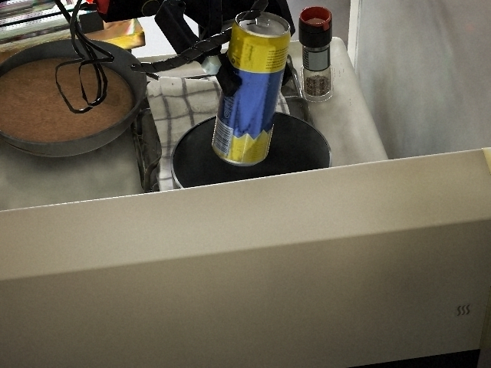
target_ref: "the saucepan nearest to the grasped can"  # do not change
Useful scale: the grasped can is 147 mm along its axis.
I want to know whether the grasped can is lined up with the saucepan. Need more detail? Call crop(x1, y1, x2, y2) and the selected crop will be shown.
crop(90, 0, 390, 300)
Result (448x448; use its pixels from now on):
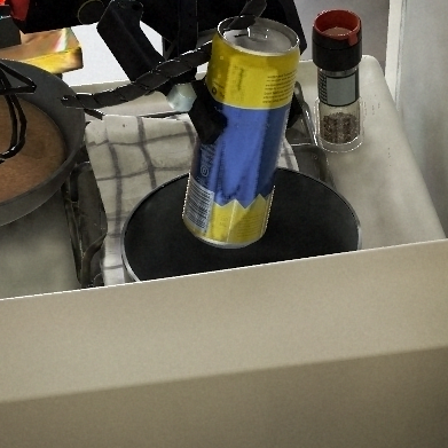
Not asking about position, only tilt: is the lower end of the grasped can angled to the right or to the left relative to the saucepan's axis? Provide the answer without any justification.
Left
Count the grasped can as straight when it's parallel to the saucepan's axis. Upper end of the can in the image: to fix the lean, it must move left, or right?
left
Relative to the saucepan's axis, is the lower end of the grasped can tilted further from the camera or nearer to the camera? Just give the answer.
Nearer
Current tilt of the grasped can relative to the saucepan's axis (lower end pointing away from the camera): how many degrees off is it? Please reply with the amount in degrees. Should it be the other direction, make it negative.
-9
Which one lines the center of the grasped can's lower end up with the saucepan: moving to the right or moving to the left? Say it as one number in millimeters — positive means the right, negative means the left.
12.3
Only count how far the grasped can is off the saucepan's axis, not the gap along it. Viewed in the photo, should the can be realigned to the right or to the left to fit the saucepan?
Right
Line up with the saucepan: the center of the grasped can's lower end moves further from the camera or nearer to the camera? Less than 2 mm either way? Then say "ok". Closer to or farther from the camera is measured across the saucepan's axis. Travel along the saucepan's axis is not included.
ok
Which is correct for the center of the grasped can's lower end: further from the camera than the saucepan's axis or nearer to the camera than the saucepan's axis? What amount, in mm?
Further, 0.7 mm
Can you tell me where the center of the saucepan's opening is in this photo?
(241, 236)
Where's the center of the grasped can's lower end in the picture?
(222, 230)
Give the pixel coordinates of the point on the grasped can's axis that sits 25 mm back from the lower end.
(228, 199)
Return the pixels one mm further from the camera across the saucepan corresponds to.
1.0
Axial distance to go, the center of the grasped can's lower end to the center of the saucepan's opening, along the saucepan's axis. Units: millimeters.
5.4 mm
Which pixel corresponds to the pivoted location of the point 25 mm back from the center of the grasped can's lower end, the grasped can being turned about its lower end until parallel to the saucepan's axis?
(221, 202)
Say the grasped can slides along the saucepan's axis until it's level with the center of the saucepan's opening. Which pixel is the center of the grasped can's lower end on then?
(223, 236)
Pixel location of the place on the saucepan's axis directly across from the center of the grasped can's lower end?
(240, 230)
